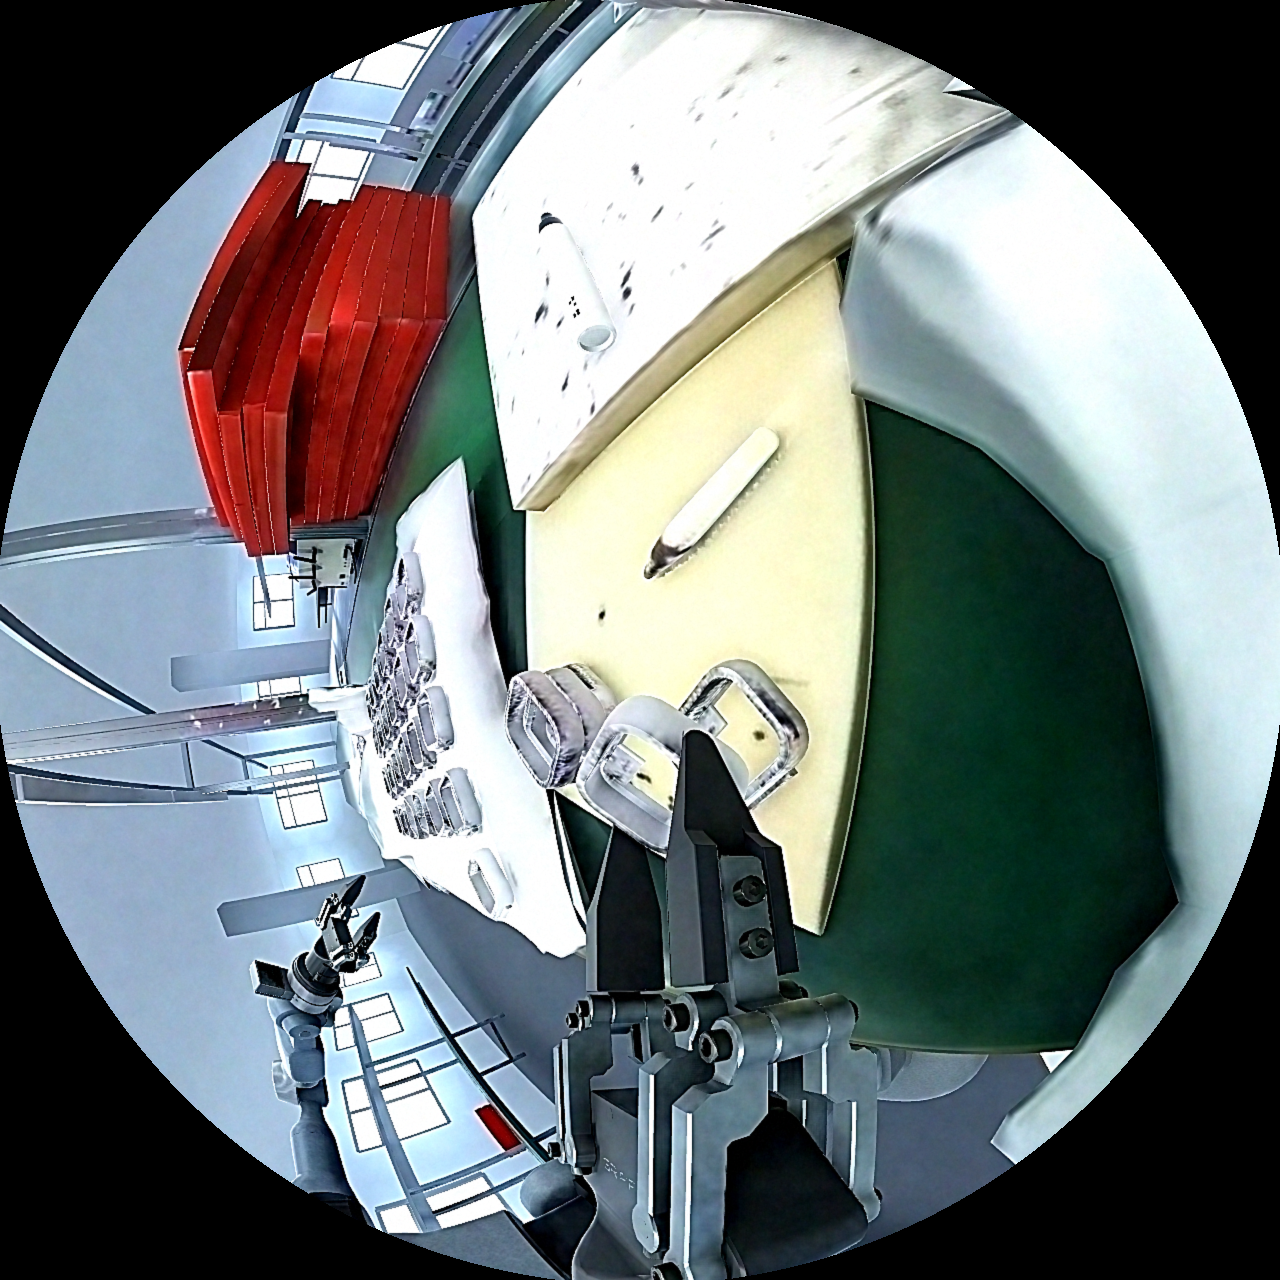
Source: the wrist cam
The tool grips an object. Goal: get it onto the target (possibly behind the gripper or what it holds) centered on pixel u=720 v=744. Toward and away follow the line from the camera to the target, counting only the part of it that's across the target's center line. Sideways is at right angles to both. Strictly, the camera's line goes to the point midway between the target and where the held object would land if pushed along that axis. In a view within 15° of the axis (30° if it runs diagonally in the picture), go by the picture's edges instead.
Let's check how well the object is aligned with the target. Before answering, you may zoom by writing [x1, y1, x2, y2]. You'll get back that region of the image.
[580, 650, 870, 940]
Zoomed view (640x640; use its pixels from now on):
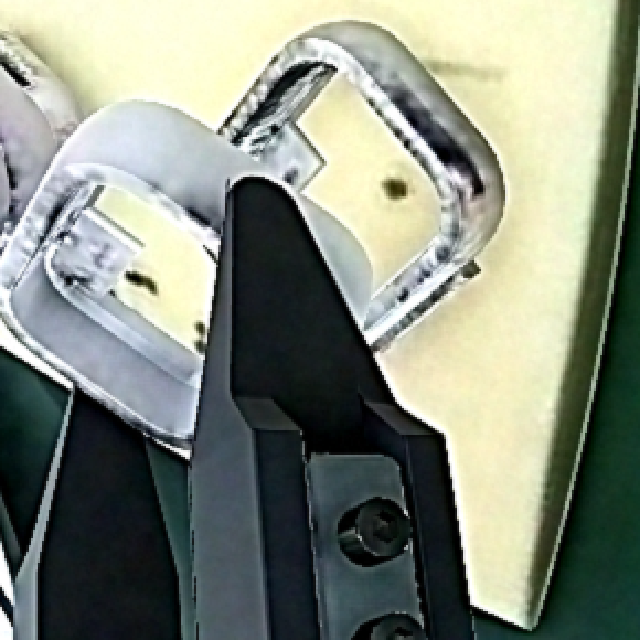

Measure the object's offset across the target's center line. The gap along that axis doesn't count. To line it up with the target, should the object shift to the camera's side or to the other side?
the camera's side

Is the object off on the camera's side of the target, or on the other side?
the other side

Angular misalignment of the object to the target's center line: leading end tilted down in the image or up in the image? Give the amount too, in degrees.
Up, 26 degrees

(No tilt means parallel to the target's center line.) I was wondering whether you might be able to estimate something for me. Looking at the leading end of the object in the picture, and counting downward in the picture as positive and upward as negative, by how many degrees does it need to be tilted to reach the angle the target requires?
+26°

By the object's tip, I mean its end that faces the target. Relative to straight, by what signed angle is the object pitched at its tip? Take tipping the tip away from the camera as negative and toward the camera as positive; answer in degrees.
-2°

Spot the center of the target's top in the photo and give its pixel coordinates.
(309, 208)

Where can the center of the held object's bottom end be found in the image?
(184, 267)

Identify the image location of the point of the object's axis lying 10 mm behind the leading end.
(150, 318)

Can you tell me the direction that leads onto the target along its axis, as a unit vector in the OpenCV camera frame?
[0.73, -0.10, 0.67]

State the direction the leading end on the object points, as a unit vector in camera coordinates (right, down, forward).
[0.47, -0.46, 0.75]

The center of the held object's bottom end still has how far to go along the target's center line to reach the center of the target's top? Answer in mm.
26 mm

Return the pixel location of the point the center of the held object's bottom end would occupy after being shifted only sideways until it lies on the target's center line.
(192, 259)

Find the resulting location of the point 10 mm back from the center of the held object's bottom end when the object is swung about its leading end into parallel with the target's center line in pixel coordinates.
(129, 290)

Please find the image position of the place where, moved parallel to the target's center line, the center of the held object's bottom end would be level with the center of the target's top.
(301, 216)

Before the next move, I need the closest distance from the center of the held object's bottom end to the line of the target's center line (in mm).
2 mm
